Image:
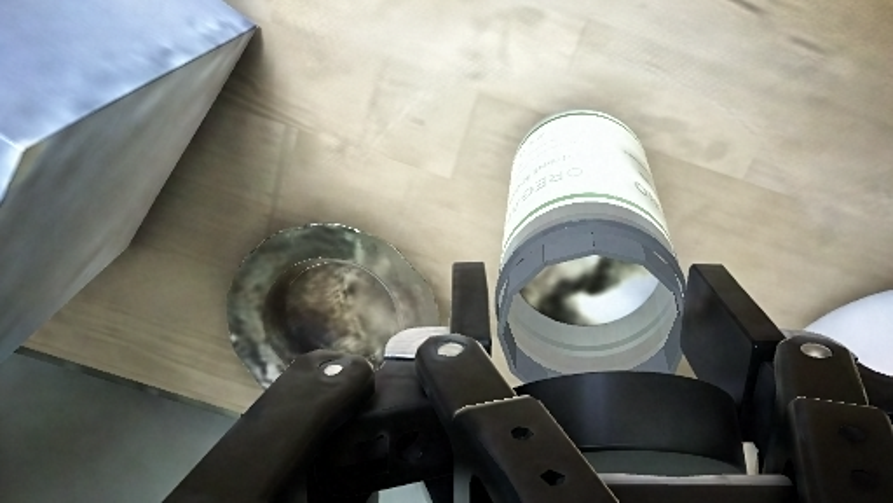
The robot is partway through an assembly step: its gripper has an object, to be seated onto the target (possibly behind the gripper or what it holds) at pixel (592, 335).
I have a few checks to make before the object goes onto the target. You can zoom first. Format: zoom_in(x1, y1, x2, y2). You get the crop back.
zoom_in(380, 63, 820, 503)
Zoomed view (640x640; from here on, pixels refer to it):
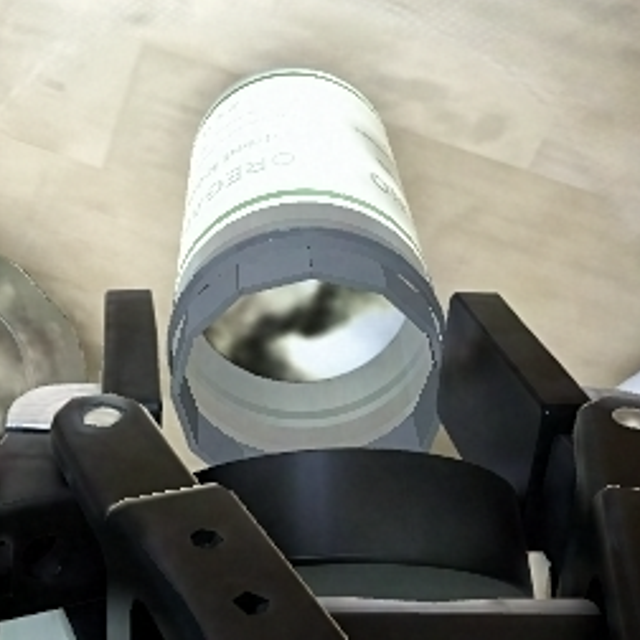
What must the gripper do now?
Swing the object's rear end 32° nearer to the camera, pivoting on its leading end. Then guide it straight on.
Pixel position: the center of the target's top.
(308, 395)
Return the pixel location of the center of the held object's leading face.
(324, 515)
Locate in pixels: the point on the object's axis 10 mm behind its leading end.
(331, 589)
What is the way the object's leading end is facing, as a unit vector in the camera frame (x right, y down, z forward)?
[0.01, -0.86, 0.51]
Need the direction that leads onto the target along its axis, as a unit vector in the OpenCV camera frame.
[0.11, -0.46, 0.88]
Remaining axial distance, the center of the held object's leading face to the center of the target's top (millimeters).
29.6 mm
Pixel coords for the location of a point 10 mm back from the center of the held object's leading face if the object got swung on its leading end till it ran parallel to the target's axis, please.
(330, 566)
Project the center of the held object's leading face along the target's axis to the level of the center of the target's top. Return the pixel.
(310, 395)
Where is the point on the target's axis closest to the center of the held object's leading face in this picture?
(322, 516)
